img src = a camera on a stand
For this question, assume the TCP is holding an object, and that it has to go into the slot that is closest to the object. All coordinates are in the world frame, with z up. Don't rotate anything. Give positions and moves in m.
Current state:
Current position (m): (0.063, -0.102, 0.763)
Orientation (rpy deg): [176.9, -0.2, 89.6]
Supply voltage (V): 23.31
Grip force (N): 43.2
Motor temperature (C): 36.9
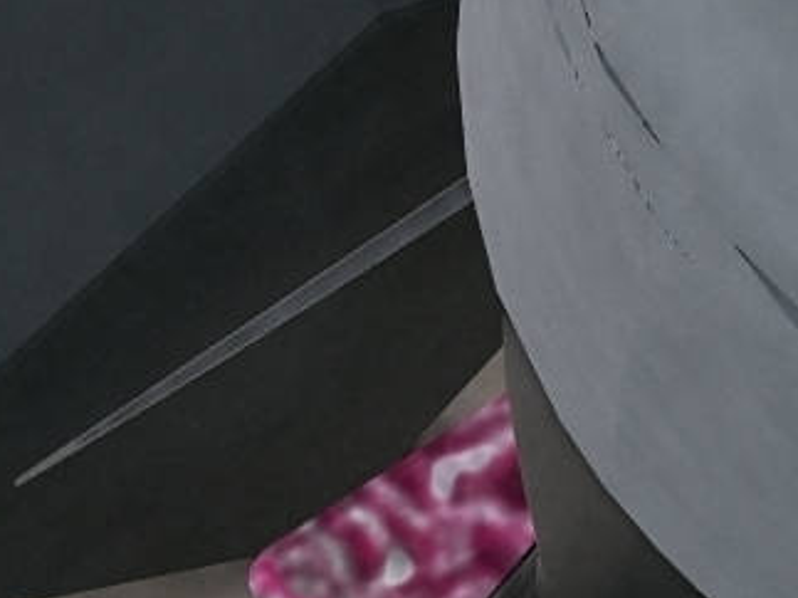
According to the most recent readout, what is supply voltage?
23.31 V
